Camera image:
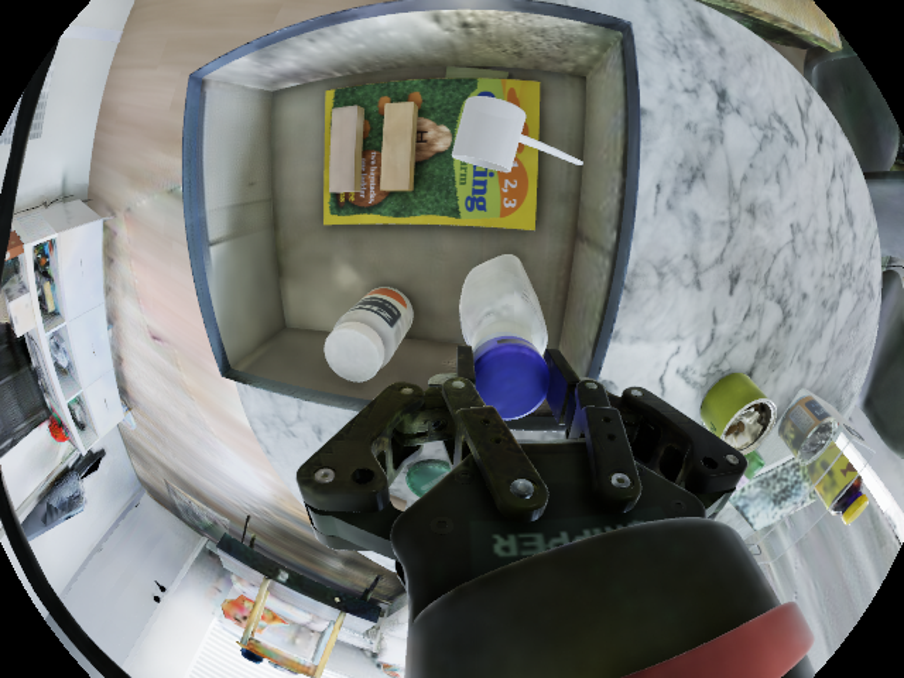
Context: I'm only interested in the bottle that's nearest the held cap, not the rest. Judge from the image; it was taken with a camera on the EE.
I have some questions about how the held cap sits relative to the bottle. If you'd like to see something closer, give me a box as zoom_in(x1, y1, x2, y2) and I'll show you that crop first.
zoom_in(450, 290, 610, 450)
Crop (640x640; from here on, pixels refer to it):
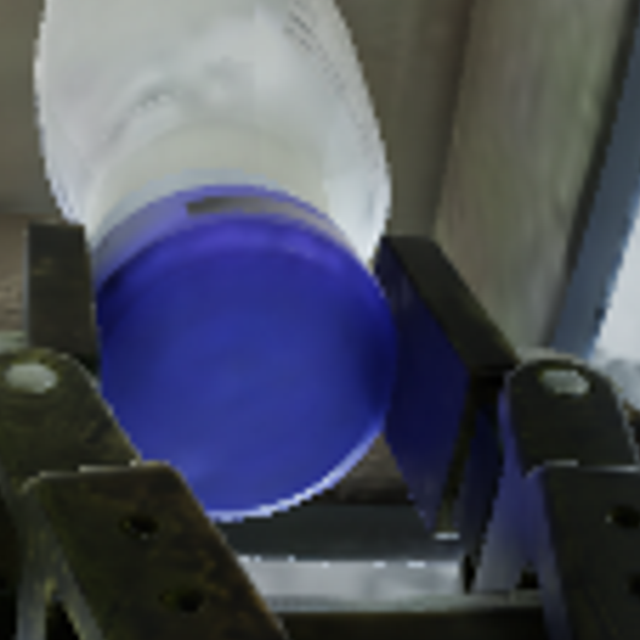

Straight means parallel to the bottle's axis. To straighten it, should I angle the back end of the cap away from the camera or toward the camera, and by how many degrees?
Away from the camera, 6 degrees

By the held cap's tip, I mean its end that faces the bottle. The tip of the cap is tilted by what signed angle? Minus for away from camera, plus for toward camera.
-6°

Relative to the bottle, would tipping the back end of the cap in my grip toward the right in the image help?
No

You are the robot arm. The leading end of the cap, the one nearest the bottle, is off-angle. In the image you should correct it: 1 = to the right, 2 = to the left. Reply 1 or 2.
1

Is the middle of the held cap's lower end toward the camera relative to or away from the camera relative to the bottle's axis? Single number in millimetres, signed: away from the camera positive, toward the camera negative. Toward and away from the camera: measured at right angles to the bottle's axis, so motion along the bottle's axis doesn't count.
-2.9

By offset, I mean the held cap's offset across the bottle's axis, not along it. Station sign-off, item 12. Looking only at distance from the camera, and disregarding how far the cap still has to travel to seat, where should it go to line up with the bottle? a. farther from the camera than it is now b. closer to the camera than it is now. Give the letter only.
a

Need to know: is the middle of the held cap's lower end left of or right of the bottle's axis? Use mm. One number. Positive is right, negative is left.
+1.0

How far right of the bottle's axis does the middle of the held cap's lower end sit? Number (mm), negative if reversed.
+1.0
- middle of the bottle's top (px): (212, 284)
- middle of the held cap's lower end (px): (219, 325)
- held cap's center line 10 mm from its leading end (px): (230, 359)
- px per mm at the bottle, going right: 7.2
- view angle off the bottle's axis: 29°
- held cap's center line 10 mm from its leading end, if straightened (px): (218, 367)
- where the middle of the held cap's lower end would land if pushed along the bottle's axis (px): (219, 265)
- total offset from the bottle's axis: 3.1 mm
